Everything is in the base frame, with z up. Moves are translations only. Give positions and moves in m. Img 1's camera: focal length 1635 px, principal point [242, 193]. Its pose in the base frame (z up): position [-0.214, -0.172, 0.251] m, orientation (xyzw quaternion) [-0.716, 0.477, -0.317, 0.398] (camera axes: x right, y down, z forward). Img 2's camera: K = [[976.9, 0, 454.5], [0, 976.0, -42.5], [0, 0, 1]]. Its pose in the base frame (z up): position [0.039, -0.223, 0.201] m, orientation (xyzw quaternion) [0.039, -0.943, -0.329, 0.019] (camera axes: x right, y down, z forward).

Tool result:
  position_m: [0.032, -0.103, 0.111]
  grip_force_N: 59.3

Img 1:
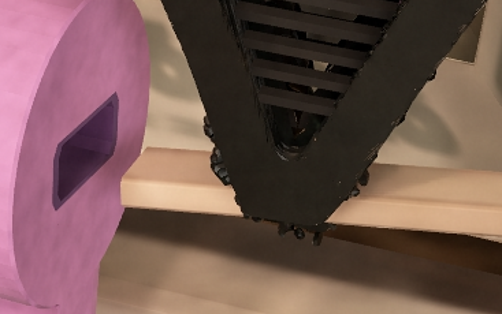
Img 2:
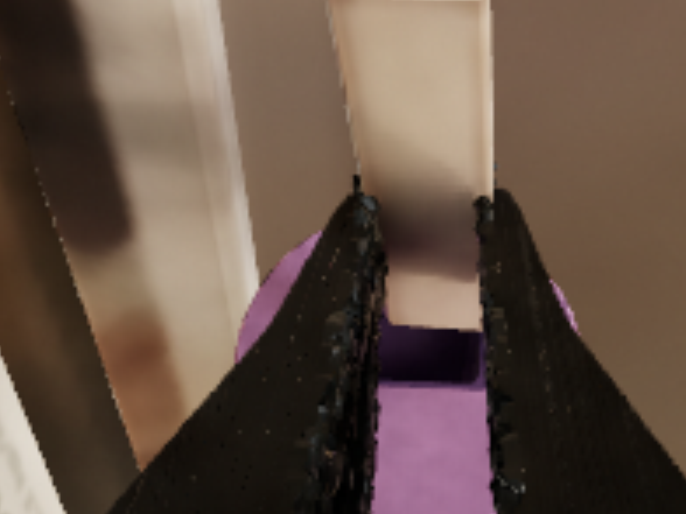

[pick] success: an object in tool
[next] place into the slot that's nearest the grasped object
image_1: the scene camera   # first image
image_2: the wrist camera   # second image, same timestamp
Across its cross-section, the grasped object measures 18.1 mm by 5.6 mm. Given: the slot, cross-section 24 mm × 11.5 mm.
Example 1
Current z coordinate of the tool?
0.111 m
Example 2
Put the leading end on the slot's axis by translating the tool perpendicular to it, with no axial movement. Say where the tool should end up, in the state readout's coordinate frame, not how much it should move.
[0.036, -0.103, 0.111]
